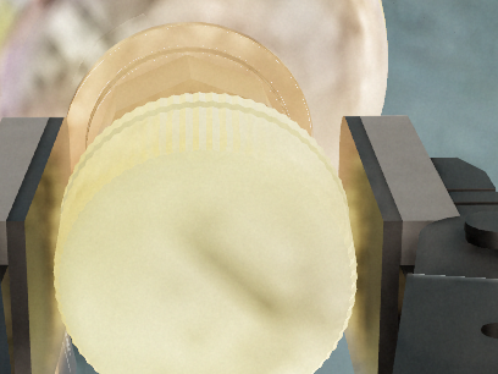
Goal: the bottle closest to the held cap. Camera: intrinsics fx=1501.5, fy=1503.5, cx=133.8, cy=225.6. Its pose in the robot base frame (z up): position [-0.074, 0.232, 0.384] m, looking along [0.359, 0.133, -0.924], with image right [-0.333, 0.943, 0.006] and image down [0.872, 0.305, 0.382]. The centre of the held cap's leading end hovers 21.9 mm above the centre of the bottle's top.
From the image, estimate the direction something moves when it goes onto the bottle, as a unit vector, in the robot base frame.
[0.00, 0.00, -1.00]

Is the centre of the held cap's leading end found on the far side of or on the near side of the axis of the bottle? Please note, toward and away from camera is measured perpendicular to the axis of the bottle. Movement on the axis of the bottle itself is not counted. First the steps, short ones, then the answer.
Leading end at [204, 228], bottle at [193, 179]
Gap along the axis ≈ 21.9 mm
Pushed straight on, it lands at [195, 158]
Its miss has a component of 21.2 px to the near side
Scale that way ≈ 7.88 px/mm
Offset = 21.2 / 7.88 = 2.7 mm
=> near side

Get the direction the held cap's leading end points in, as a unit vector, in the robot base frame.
[-0.04, 0.05, -1.00]

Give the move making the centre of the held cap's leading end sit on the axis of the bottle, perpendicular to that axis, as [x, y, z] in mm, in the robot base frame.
[2.6, 0.7, 0.0]

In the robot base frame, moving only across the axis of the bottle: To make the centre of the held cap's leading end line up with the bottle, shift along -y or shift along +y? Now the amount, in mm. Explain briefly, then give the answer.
Move right ≈ -0.5 mm, along [-0.45, 0.89, 0.00]
Move to the far side ≈ 2.7 mm, along [0.89, 0.45, 0.00]
y: -0.5 × 0.89 + 2.7 × 0.45 = 0.8 mm
=> +y, 0.8 mm

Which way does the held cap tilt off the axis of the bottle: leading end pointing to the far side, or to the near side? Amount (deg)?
near side, 1 degree

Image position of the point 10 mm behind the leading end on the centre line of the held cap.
[203, 269]

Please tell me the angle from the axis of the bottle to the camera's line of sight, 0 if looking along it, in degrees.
21 degrees

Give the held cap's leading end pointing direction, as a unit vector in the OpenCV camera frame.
[0.05, -0.40, 0.91]

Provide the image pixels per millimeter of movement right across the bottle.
8.4

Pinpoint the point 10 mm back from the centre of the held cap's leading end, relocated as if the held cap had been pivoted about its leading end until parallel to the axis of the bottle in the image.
[209, 267]
